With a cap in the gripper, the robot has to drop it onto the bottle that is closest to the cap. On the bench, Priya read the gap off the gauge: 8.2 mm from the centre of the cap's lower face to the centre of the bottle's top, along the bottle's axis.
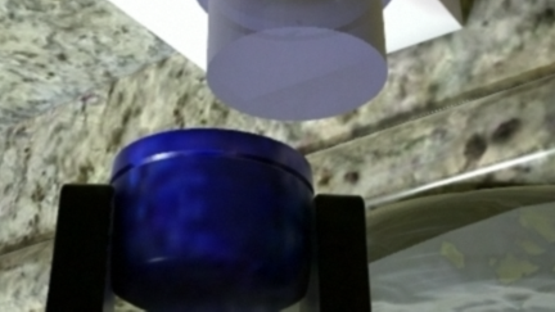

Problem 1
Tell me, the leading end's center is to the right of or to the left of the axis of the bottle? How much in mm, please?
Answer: left, 12.5 mm

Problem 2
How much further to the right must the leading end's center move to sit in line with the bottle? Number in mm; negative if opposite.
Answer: +12.5

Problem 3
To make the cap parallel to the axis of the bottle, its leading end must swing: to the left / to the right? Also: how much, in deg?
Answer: left, 1 degree

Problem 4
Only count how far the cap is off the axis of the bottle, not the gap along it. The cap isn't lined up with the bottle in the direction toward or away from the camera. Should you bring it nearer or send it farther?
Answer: Nearer

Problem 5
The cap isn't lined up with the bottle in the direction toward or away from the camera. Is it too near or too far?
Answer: Too far

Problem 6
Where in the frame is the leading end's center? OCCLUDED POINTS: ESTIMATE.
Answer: (212, 174)

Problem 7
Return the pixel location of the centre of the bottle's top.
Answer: (296, 78)

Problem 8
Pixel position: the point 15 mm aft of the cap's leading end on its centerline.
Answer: (208, 268)

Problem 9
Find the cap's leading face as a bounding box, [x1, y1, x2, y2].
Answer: [111, 127, 313, 213]

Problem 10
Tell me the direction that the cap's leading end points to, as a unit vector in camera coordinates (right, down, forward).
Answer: [0.03, -0.86, 0.51]

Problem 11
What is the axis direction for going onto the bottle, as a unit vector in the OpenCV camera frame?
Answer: [0.01, -0.86, 0.51]

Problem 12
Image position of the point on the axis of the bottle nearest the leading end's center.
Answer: (298, 128)

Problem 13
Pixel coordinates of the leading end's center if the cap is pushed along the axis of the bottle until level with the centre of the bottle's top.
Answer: (213, 127)
